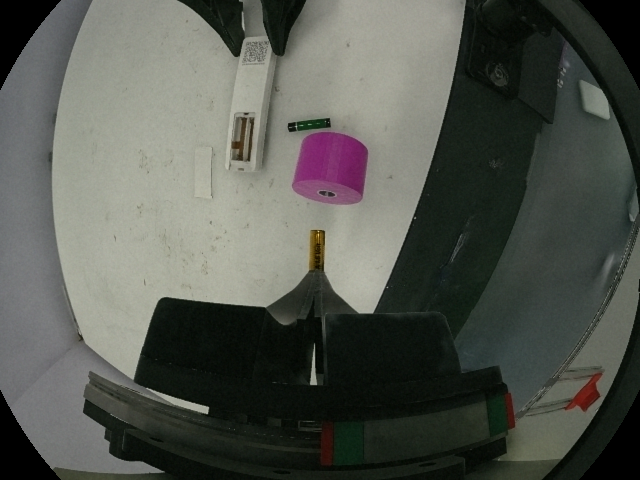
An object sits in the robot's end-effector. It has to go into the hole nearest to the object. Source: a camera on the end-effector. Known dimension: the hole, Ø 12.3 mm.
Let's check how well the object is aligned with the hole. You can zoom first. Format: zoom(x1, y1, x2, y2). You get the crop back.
zoom(230, 150, 380, 300)
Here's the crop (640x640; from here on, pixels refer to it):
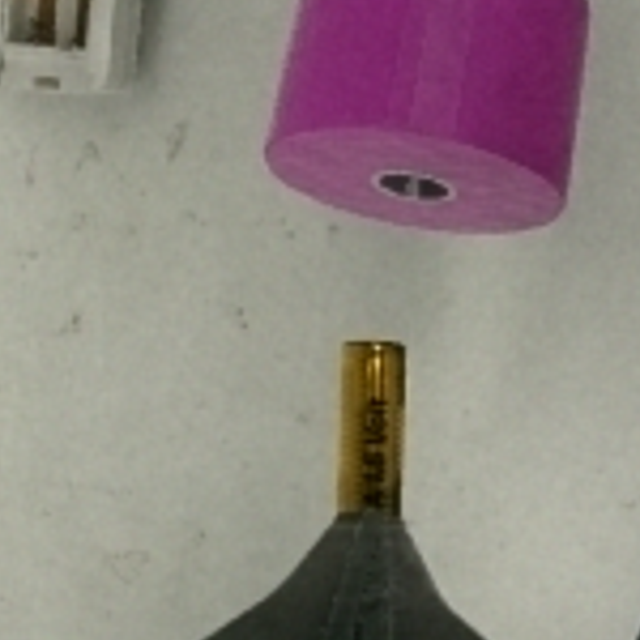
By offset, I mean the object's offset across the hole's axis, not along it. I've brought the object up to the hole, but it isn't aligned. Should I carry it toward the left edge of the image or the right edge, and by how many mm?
The right edge, 2 mm
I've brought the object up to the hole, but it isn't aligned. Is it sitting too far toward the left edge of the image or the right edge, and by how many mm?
The left edge, 2 mm
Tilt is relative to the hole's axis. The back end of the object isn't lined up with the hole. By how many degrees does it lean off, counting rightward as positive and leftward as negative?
+8°
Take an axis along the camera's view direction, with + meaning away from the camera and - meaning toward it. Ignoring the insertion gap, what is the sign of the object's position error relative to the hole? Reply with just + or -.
-
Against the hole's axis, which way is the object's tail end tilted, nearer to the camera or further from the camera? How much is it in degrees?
4° further
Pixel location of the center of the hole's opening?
(413, 187)
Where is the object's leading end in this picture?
(374, 342)
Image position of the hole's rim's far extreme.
(411, 197)
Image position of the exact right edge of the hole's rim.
(449, 193)
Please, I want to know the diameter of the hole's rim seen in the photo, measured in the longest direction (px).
73
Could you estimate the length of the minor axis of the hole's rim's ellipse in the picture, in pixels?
22
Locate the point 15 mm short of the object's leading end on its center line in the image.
(371, 439)
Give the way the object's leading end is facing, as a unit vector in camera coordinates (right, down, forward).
[0.03, -1.00, 0.05]
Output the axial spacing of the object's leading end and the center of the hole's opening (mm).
29
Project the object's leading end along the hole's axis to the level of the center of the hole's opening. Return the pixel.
(405, 168)
